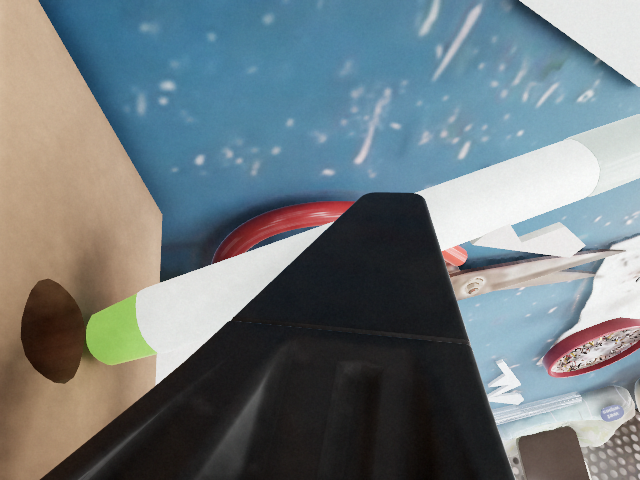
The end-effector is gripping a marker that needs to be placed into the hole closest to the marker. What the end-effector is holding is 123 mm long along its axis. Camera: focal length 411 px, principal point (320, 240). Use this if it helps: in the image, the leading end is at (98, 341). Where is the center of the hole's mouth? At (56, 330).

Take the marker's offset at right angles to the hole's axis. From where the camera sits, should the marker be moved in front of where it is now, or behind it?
in front
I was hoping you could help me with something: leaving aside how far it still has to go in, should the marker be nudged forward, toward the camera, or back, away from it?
forward
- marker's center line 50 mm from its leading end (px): (356, 247)
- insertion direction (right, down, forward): [-0.98, 0.21, -0.06]
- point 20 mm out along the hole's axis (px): (180, 303)
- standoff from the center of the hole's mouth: 2 mm
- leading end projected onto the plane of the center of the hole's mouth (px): (87, 343)
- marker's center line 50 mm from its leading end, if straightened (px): (366, 281)
